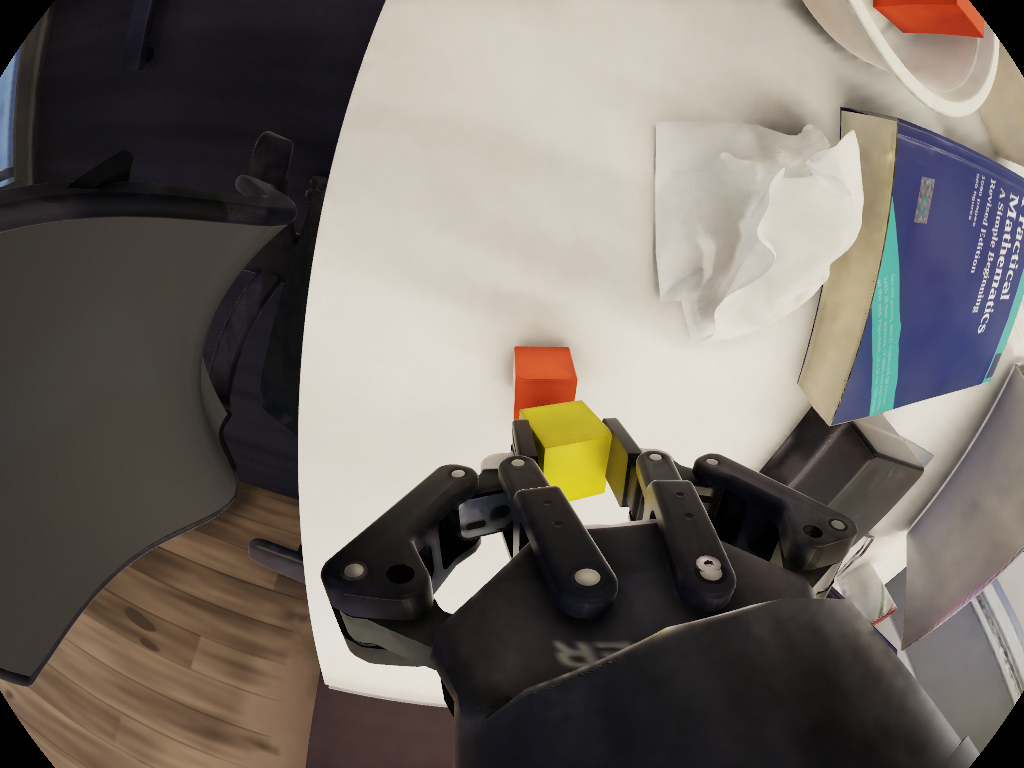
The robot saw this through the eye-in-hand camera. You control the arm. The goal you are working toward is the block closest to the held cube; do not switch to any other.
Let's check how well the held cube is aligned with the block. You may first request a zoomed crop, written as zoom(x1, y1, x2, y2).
zoom(490, 340, 670, 520)
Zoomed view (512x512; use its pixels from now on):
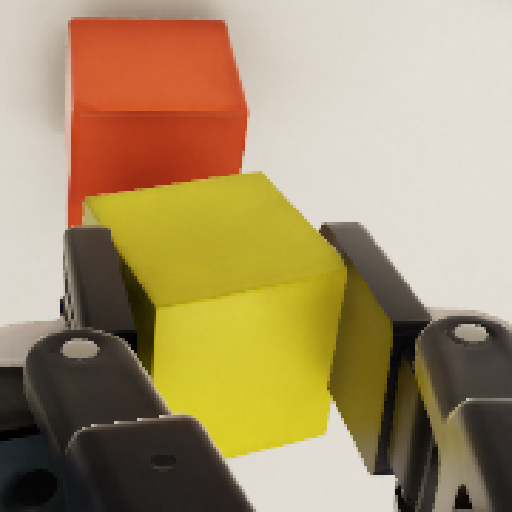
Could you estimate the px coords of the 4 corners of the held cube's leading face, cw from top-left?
(83, 196), (261, 168), (245, 326), (80, 358)
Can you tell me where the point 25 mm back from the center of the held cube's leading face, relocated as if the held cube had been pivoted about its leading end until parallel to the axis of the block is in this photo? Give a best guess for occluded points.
(187, 384)
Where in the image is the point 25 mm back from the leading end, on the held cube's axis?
(234, 358)
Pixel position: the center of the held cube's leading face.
(170, 265)
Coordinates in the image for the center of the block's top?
(156, 180)
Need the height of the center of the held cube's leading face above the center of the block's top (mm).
21 mm
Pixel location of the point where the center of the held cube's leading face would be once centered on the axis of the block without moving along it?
(169, 265)
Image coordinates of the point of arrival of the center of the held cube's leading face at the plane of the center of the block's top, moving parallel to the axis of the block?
(157, 181)
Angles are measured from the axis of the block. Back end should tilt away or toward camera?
away
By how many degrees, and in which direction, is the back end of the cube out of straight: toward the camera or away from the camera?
7°, toward the camera
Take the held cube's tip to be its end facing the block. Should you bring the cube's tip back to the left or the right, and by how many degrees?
The right, 17°
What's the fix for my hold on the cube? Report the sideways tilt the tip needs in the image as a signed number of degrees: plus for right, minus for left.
17°
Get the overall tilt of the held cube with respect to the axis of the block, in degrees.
18°
